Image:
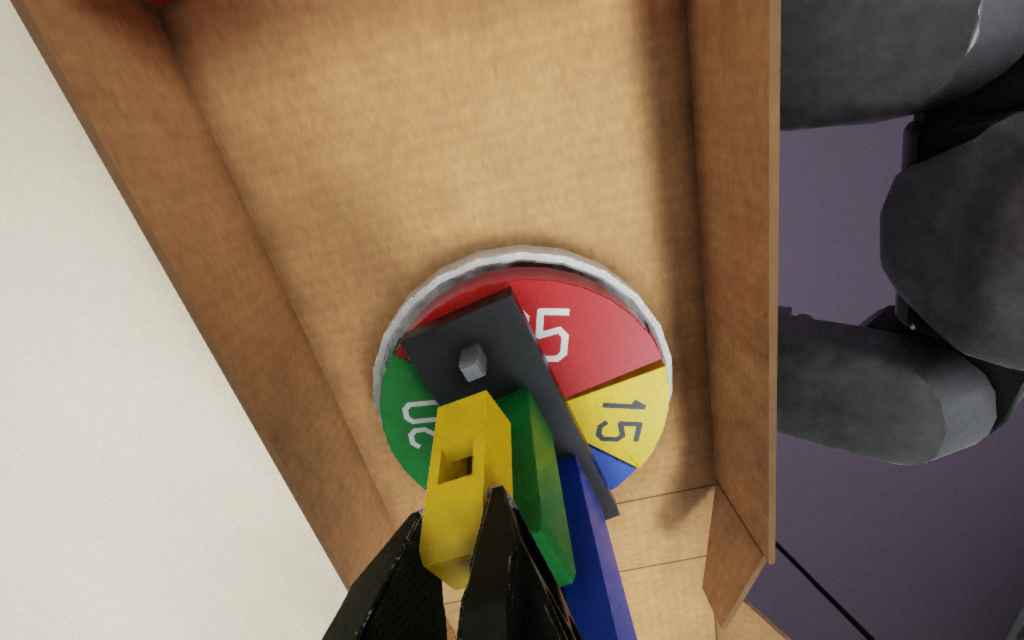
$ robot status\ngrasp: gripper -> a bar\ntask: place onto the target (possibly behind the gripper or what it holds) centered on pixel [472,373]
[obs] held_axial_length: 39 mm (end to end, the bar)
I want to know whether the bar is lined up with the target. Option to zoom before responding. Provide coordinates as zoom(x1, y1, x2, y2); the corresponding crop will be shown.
zoom(410, 330, 670, 590)
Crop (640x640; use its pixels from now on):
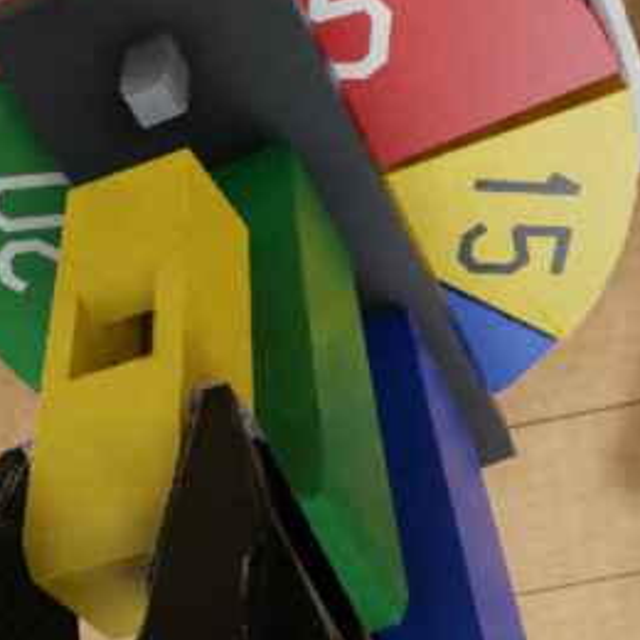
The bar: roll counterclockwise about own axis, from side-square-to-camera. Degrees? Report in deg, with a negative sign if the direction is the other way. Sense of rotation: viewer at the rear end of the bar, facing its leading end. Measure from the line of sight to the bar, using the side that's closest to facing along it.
30
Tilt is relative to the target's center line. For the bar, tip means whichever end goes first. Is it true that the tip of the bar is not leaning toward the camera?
No
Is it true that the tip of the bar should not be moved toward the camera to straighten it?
Yes
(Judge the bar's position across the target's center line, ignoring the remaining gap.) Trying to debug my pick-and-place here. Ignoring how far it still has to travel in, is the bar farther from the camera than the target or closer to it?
Closer
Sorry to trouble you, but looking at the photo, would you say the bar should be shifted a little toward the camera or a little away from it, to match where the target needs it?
away
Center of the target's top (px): (153, 106)
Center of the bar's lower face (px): (159, 209)
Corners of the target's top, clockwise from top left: (121, 96), (163, 79), (184, 115), (142, 133)
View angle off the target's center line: 31°
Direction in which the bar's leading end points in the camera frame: [-0.02, -0.61, 0.80]
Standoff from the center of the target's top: 23.6 mm
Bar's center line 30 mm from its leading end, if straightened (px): (143, 432)
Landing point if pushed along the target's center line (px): (168, 95)
